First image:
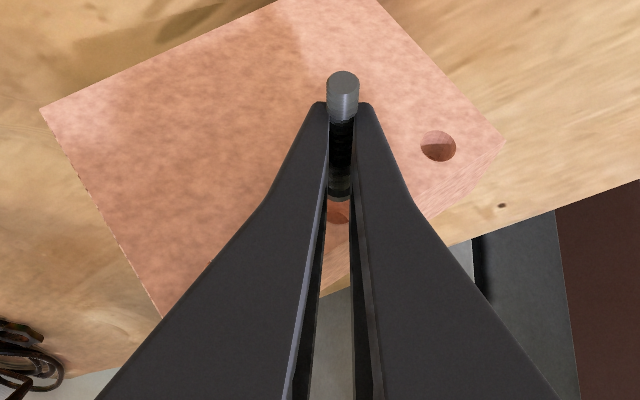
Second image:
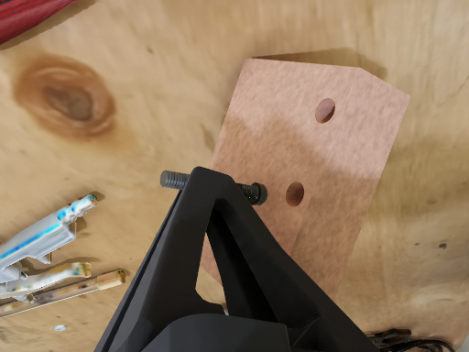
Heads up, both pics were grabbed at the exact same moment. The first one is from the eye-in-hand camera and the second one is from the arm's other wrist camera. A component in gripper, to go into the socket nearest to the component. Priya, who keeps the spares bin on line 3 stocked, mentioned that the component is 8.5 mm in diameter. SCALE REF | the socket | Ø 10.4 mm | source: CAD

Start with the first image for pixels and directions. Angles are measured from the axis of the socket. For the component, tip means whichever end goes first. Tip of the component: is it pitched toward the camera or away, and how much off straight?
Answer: Away, 1.6°

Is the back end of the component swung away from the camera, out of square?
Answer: No

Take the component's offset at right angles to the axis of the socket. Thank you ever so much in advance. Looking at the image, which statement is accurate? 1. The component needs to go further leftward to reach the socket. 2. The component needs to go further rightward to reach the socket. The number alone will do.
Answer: 2

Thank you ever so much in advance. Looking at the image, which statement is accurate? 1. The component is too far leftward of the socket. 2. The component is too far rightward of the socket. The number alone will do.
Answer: 1

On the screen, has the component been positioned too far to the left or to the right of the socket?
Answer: It has been positioned too far to the left.

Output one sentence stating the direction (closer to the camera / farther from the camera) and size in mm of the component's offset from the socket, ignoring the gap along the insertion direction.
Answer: The component is 3.8 mm closer to the camera.

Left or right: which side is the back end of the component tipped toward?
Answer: Left
